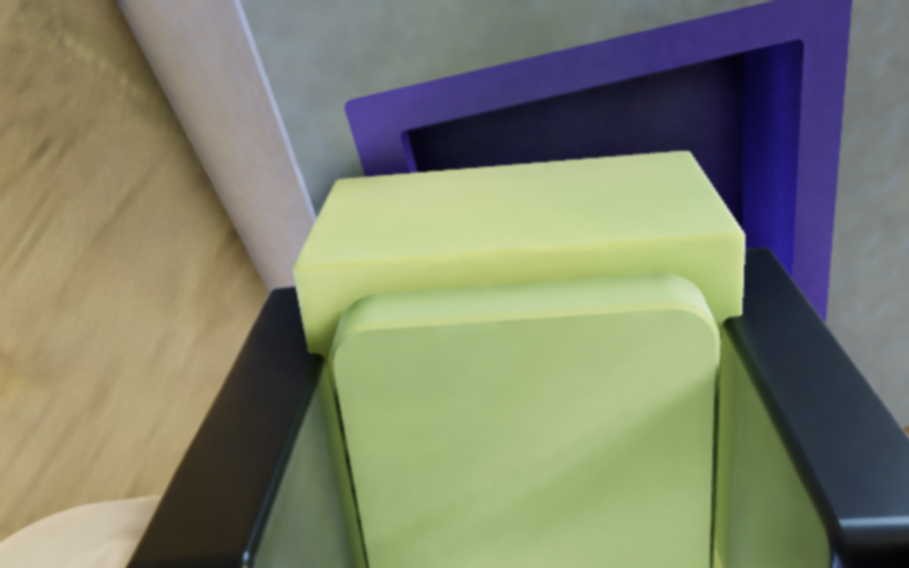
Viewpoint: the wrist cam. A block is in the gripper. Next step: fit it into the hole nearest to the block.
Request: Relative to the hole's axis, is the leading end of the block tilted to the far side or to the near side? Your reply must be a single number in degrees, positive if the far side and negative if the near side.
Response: 14

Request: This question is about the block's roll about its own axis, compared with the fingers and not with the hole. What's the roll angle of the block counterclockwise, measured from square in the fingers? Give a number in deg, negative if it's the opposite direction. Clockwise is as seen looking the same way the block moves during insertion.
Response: -1

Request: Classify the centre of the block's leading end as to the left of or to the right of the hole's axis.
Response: left

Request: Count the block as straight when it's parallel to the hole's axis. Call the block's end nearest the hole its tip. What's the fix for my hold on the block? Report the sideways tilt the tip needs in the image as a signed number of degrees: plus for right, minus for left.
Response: -4°

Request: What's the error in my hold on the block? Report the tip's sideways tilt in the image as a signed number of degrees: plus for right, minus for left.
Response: 4°

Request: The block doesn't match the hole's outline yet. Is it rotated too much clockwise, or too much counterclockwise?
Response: It's rotated too much clockwise.

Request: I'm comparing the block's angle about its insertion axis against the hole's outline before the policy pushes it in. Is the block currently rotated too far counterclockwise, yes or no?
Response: No.

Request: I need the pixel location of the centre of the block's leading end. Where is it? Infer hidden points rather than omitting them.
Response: x=521, y=322

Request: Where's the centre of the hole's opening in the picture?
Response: x=617, y=248

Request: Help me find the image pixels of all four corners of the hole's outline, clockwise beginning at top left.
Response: x=399, y=131, x=804, y=37, x=789, y=341, x=473, y=411

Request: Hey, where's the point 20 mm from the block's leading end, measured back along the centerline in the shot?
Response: x=529, y=445

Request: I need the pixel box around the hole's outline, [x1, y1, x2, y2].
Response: [399, 37, 804, 411]

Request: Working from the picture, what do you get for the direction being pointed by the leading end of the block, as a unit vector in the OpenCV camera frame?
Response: [0.04, -0.43, 0.90]

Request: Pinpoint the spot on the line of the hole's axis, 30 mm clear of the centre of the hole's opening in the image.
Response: x=721, y=482

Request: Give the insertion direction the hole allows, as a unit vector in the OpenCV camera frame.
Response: [-0.11, -0.60, 0.79]

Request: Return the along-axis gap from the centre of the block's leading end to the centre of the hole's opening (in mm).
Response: 5.9 mm

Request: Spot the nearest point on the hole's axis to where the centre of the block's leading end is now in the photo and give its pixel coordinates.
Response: x=632, y=284

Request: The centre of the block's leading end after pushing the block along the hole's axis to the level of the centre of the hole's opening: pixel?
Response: x=511, y=285

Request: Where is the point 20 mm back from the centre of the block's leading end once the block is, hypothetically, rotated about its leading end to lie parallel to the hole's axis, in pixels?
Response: x=565, y=484
